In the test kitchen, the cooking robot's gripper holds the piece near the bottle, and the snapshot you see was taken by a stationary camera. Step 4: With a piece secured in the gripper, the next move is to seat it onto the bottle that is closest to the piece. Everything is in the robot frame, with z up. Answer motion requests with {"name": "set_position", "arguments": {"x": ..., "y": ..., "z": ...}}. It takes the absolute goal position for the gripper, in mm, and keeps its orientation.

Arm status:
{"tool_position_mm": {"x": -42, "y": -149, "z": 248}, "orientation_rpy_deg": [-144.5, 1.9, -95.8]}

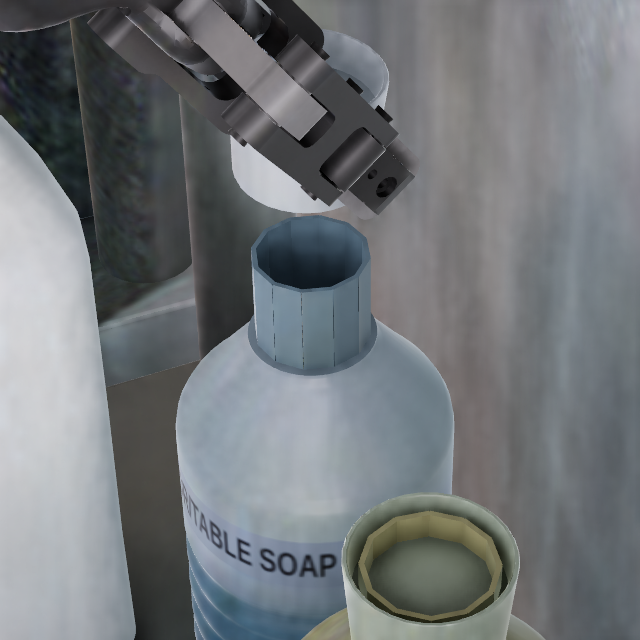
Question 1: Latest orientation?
[-144.5, 1.9, -95.8]

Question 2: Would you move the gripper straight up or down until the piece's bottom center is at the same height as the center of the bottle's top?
{"name": "set_position", "arguments": {"x": -42, "y": -149, "z": 218}}

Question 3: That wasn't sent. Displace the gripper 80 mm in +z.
{"name": "set_position", "arguments": {"x": -42, "y": -149, "z": 328}}
